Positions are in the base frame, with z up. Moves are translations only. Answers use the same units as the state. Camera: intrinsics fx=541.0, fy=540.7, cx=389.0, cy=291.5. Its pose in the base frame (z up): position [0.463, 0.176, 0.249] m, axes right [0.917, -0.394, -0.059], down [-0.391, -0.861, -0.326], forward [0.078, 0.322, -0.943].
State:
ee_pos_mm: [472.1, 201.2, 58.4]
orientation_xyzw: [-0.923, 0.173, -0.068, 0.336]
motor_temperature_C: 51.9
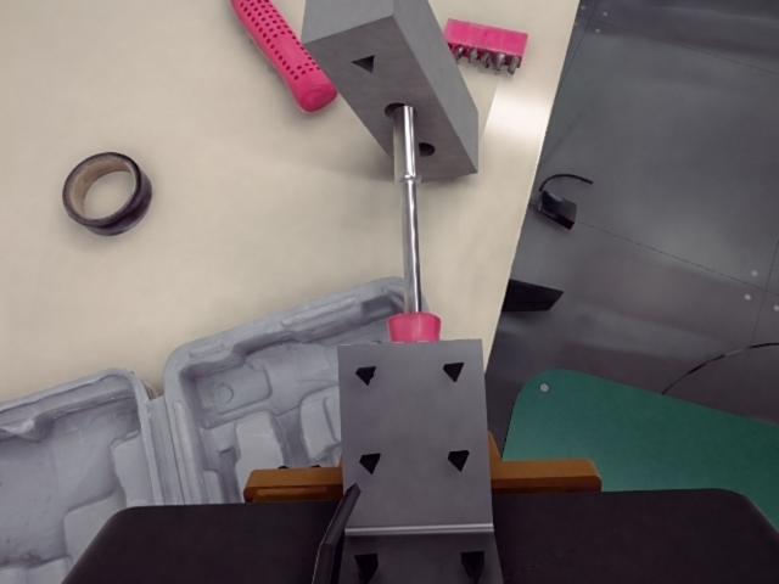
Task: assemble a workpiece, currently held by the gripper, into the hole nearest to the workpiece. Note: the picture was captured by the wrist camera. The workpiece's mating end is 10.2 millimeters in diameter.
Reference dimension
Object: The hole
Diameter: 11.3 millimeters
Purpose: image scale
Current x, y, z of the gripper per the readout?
[472.1, 201.2, 58.4]
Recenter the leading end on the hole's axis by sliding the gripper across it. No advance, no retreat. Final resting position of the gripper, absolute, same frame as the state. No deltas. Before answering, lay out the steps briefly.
Now at [472.1, 201.2, 58.4]
Move by [-2.8, 1.4, -1.7]
x: 472.1 - 2.8 = 469.3
y: 201.2 + 1.4 = 202.6
z: 58.4 - 1.7 = 56.7
So: [469.3, 202.6, 56.7]
